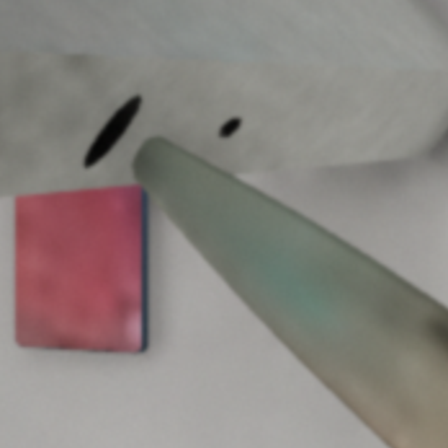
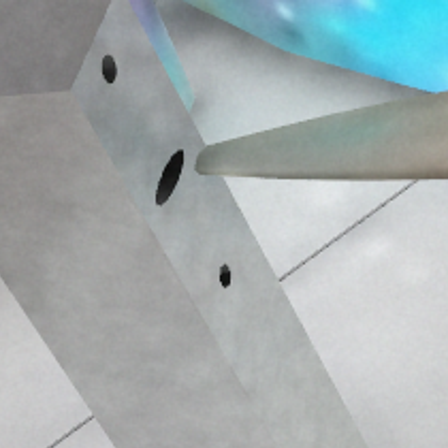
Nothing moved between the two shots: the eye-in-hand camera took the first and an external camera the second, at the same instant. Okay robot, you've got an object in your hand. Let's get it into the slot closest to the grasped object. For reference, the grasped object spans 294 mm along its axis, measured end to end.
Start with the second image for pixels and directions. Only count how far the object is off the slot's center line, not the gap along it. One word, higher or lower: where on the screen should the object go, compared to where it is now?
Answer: lower
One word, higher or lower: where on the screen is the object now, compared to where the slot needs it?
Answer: higher
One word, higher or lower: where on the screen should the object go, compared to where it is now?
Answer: lower
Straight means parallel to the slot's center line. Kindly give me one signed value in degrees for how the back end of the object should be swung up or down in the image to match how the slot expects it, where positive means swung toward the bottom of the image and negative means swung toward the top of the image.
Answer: +2°
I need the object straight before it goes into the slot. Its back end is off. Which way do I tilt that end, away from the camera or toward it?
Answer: Toward the camera.
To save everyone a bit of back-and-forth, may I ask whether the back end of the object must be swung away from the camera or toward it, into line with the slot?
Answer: Toward
